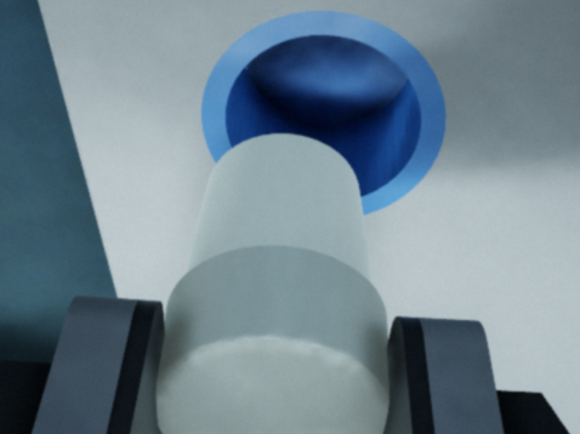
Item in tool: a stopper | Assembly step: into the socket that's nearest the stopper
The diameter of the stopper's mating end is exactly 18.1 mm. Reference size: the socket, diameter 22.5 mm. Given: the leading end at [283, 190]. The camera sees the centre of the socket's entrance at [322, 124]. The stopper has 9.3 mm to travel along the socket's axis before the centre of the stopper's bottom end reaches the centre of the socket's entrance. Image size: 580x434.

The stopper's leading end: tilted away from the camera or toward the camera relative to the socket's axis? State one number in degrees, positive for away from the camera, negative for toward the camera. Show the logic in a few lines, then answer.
If it were straight, the stopper would be seen about 37° from end-on
It's seen about 40° from end-on
Its back end leans 40 - 37 = 3° away from the camera, so its leading end points toward the camera
Answer: -3
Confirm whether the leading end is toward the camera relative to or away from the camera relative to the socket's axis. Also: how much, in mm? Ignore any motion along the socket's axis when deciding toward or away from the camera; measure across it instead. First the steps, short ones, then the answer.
Leading end at [283, 190], socket at [322, 124]
Gap along the axis ≈ 9.3 mm
Pushed straight in, it lands at [289, 143]
Its miss has a component of 21.8 px away from the camera
Scale that way ≈ 7.26 px/mm
Offset = 21.8 / 7.26 = 3.0 mm
Answer: away, 3.0 mm
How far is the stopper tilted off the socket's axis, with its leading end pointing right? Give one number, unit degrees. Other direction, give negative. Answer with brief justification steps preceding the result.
Leading end at [283, 190]
30 mm back along its center line: [271, 419]
If it were straight, that would be at [257, 403]
The difference has a component of 14.6 px right
At about 11.87 px/mm, that's 14.6 / 11.87 = 1.2 mm
Its back end leans asin(1.2 / 30) = 2° that way, so its leading end points left
Answer: -2
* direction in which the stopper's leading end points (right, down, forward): [0.02, -0.69, 0.72]
